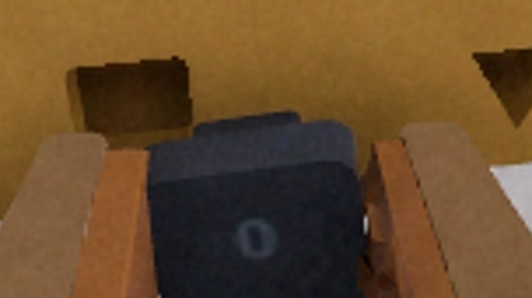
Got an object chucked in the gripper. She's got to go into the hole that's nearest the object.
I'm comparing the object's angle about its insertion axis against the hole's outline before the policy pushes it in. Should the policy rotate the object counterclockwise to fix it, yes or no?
No.
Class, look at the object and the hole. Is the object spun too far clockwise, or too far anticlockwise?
anticlockwise
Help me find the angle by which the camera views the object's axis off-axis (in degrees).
36°
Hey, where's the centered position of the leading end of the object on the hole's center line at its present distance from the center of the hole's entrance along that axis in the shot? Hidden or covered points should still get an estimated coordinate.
(132, 126)
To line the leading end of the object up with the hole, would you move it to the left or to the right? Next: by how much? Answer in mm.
Left, 9.3 mm
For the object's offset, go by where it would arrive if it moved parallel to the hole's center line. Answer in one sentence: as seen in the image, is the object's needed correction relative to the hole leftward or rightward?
Its needed correction is leftward.
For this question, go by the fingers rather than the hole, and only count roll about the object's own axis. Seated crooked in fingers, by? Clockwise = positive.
-7°
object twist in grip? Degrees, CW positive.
-7°
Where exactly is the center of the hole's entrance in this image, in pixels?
(132, 118)
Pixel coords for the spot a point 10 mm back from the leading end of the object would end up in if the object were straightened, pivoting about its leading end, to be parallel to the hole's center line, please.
(266, 227)
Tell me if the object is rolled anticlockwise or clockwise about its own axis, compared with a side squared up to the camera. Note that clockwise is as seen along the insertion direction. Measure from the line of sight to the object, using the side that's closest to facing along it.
Anticlockwise
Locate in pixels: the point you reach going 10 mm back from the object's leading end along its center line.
(256, 241)
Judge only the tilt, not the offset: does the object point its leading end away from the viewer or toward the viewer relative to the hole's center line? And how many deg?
Toward, 7°
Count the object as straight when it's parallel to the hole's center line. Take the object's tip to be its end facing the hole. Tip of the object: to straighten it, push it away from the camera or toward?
Away
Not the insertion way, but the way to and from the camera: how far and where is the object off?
4.0 mm too far from the camera
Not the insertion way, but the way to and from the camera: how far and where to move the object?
4.0 mm closer to the camera
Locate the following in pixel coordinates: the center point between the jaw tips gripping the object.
(254, 214)
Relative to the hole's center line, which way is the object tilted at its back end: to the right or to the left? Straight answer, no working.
Left
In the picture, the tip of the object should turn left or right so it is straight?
left
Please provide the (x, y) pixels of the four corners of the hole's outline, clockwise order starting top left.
(62, 69), (186, 56), (198, 164), (82, 176)
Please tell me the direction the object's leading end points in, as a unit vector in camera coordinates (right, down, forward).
[0.00, -0.62, 0.79]
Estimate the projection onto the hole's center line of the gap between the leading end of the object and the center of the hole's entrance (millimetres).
1.3 mm
